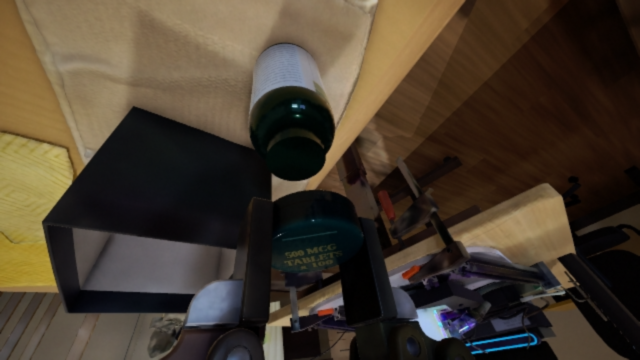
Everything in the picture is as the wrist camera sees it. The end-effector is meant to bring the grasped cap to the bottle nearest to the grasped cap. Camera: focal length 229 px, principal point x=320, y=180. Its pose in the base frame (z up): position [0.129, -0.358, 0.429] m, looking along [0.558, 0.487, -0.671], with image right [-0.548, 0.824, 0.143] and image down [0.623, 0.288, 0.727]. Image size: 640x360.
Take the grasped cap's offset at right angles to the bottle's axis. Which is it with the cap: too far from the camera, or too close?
Too far from the camera, 2 mm.
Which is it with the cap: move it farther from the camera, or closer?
Move it closer to the camera, 2 mm.
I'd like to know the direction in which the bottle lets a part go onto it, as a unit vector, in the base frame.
[0.00, 0.00, -1.00]
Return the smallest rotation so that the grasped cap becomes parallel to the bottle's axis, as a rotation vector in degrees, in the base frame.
[0, 1, 0]
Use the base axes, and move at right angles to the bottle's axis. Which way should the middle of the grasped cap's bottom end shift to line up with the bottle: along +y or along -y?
-y
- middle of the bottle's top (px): x=296, y=160
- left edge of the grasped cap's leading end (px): x=260, y=227
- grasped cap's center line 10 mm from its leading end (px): x=311, y=242
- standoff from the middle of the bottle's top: 35 mm
